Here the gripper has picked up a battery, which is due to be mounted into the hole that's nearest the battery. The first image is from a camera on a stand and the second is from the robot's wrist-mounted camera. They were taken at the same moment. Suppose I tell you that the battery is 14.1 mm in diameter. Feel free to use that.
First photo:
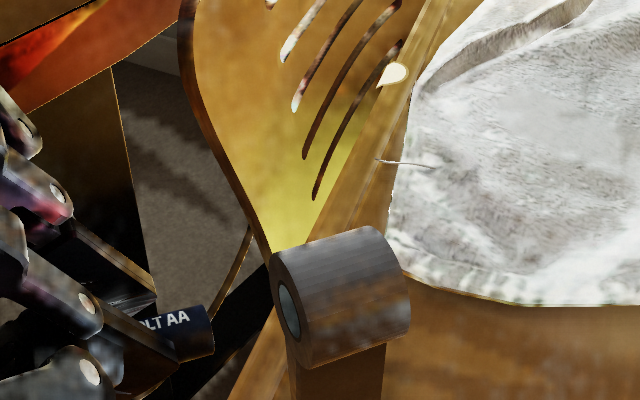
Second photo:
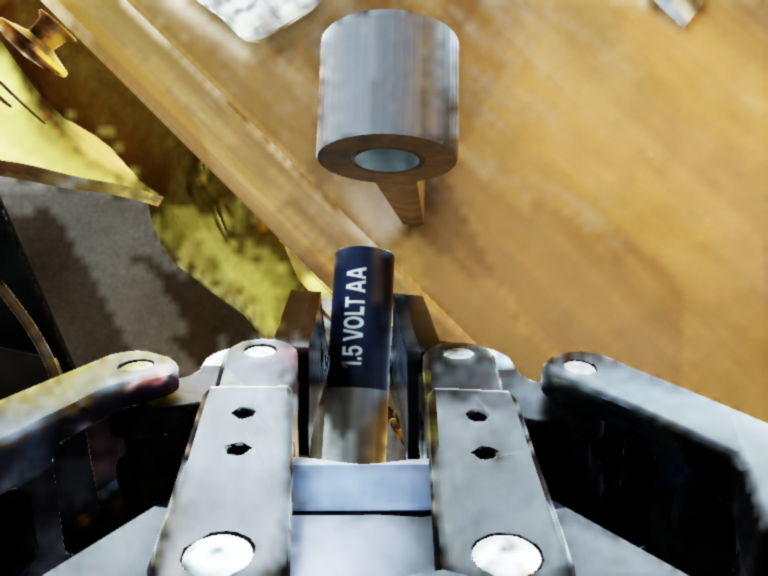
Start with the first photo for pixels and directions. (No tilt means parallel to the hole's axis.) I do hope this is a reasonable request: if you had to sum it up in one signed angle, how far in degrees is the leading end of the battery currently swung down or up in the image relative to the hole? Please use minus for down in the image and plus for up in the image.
-3°
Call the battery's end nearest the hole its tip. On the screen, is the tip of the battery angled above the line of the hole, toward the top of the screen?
No
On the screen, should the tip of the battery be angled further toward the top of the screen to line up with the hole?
Yes
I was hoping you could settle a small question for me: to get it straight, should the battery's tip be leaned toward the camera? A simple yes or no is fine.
Yes
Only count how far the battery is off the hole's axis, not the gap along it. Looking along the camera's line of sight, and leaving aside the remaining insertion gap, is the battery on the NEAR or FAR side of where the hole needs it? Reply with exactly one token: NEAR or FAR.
FAR
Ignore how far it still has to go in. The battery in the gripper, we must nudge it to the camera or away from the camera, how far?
To the camera, 4.9 mm.
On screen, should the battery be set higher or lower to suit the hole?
lower
